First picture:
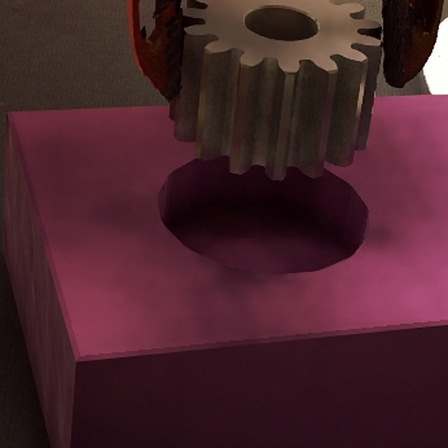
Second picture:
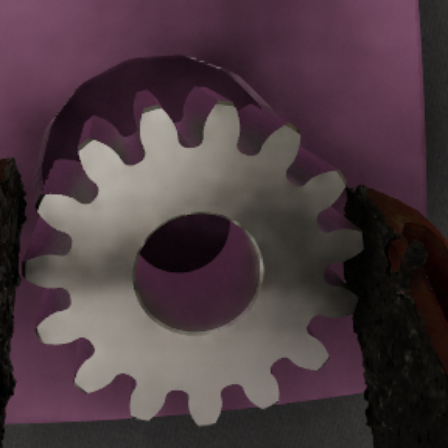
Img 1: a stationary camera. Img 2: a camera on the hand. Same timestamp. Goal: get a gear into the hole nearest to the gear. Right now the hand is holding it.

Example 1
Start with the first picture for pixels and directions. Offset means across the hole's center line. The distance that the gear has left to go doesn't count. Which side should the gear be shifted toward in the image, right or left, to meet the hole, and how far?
Right, 2 mm

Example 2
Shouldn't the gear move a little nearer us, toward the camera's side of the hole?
Yes
